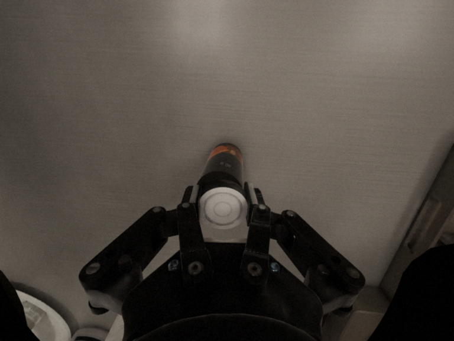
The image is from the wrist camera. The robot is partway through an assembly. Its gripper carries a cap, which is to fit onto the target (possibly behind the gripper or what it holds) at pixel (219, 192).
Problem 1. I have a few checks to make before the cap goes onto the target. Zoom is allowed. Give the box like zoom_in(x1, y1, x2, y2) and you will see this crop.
zoom_in(180, 140, 280, 240)
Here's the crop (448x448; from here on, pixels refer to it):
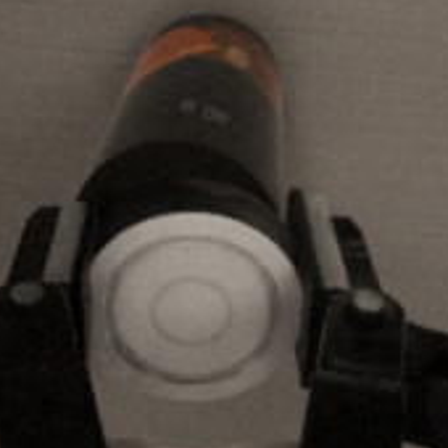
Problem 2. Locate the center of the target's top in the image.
(175, 238)
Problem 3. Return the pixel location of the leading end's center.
(192, 272)
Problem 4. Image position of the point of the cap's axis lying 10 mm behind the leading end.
(192, 303)
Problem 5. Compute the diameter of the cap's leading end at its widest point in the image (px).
211 px
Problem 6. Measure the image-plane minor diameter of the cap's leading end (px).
178 px
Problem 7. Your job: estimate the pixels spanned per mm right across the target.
5.2
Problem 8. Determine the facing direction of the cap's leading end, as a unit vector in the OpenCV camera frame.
[0.00, -0.43, 0.90]
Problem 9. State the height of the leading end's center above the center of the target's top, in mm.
1.9 mm
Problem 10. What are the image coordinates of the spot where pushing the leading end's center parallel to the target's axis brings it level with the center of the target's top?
(193, 267)
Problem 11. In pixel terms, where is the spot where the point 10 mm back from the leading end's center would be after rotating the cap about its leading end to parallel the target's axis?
(188, 302)
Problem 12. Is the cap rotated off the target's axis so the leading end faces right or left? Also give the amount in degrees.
Left, 5 degrees
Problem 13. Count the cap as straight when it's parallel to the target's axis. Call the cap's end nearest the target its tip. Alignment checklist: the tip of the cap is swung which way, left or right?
left
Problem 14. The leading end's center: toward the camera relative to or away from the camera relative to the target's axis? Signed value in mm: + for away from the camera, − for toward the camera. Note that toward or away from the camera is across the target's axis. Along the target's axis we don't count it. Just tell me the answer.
5.7
